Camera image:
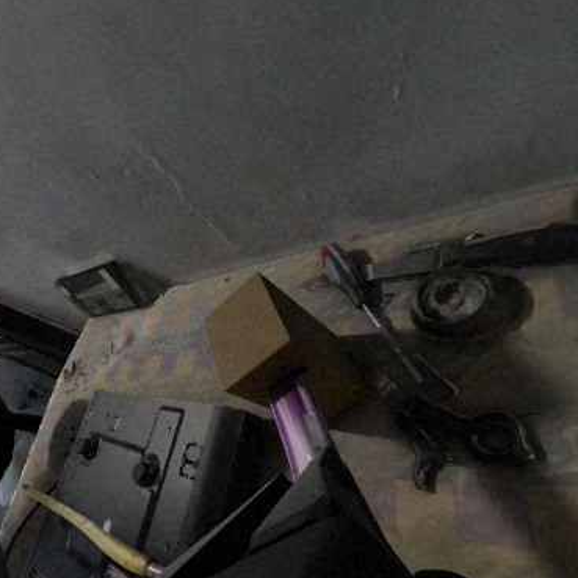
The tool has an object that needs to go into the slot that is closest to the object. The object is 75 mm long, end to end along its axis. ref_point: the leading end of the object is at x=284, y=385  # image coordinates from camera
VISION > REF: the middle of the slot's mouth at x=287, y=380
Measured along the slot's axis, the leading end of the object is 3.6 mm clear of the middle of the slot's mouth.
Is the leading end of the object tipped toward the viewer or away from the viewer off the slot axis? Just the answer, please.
away
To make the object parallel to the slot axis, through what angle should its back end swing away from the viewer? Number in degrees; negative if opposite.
3
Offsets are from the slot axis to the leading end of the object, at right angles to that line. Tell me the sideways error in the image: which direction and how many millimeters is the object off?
Left, 2.4 mm
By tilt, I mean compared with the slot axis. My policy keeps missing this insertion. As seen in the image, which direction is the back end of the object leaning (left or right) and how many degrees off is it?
Left, 2 degrees
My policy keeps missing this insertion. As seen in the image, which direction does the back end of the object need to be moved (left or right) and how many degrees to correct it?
Right, 2 degrees
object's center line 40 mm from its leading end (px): x=310, y=457
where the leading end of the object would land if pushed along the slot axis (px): x=282, y=380
